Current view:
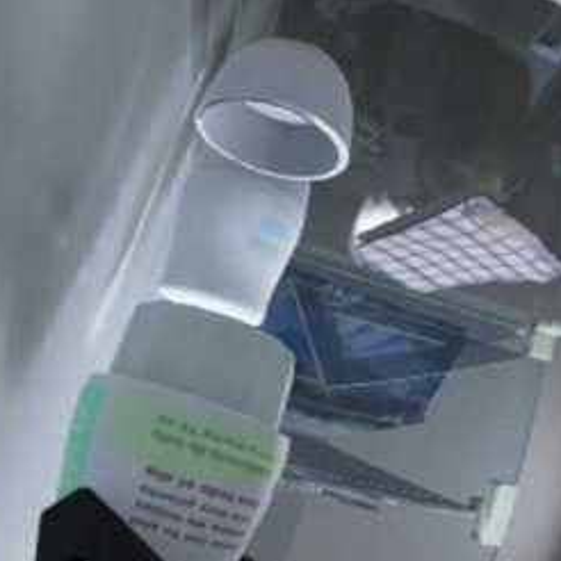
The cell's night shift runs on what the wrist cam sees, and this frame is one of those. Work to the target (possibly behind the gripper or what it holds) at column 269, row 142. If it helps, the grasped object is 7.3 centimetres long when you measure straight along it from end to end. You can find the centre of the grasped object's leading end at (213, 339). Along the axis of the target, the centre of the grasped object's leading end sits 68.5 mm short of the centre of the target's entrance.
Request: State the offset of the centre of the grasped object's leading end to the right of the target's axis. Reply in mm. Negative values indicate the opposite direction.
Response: 2
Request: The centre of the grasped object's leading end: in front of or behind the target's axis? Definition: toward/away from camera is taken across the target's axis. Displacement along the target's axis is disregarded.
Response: In front
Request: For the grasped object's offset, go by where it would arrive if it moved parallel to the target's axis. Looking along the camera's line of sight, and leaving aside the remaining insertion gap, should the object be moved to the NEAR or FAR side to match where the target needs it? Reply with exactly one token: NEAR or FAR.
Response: FAR
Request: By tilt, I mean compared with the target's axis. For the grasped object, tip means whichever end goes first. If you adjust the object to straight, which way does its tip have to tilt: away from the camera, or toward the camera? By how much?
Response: Toward the camera, 12 degrees
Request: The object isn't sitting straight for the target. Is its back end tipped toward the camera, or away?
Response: Toward
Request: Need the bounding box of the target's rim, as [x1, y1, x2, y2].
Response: [201, 101, 339, 177]
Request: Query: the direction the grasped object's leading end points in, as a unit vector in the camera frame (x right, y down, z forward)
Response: [0.30, -0.82, 0.50]
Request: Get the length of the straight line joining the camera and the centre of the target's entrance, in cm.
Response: 17.5 cm
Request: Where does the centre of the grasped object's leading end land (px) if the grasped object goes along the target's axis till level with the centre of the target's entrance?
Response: (284, 123)
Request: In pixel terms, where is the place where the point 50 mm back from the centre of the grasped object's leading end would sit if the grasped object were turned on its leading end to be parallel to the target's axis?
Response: (153, 511)
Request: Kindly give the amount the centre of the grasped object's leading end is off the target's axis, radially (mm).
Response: 16 mm
